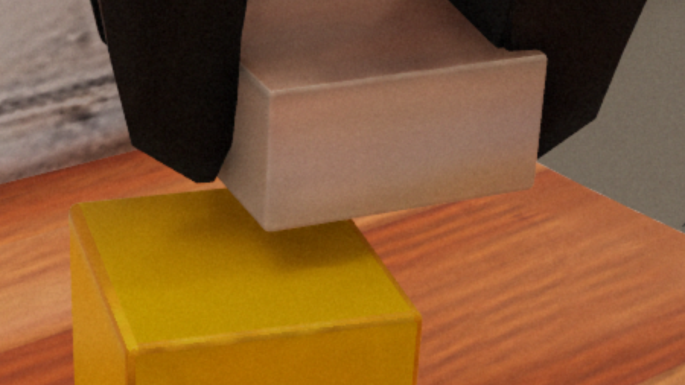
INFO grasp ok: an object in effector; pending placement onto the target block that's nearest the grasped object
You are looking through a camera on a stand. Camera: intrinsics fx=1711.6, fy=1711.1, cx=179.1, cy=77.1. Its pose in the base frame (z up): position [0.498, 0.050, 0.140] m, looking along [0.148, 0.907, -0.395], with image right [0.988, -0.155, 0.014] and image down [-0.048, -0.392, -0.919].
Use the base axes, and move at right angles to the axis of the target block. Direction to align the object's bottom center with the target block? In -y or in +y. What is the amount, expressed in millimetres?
12.1 mm -y

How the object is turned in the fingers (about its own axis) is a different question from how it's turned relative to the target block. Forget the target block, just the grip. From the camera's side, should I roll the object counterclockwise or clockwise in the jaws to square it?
clockwise

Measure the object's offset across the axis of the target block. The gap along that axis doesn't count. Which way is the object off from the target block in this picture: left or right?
right

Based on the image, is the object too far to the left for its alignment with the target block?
No

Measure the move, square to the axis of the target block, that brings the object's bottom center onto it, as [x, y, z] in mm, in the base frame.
[-13.0, -12.1, 0.0]

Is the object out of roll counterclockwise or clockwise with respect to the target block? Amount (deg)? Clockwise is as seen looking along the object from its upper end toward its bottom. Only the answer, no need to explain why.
6.5 degrees counterclockwise

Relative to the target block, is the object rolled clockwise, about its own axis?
No

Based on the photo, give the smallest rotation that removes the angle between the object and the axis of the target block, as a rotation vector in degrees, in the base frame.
[1, 0, 0]

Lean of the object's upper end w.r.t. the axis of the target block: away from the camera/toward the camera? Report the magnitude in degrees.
1.1 degrees away

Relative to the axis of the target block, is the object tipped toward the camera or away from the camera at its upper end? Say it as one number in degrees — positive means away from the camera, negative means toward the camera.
+1.1

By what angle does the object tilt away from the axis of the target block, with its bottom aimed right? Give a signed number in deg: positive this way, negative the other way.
+0.2

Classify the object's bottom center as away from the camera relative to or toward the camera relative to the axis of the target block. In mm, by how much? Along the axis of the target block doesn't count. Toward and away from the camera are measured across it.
14.8 mm away

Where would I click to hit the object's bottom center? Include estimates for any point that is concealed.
[338, 152]

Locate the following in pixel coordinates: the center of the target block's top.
[235, 253]

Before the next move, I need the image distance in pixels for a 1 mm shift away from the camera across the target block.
5.0

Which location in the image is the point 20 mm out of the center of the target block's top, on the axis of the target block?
[241, 65]

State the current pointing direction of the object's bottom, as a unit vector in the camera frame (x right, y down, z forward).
[-0.01, 0.93, 0.38]

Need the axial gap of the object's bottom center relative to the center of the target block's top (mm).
4.5

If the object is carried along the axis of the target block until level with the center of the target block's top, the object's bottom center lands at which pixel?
[336, 190]

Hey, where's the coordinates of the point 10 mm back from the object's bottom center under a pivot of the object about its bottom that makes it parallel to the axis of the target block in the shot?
[343, 63]
